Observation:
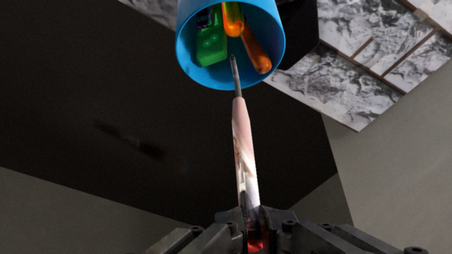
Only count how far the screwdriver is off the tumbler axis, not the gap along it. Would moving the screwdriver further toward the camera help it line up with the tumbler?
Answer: Yes
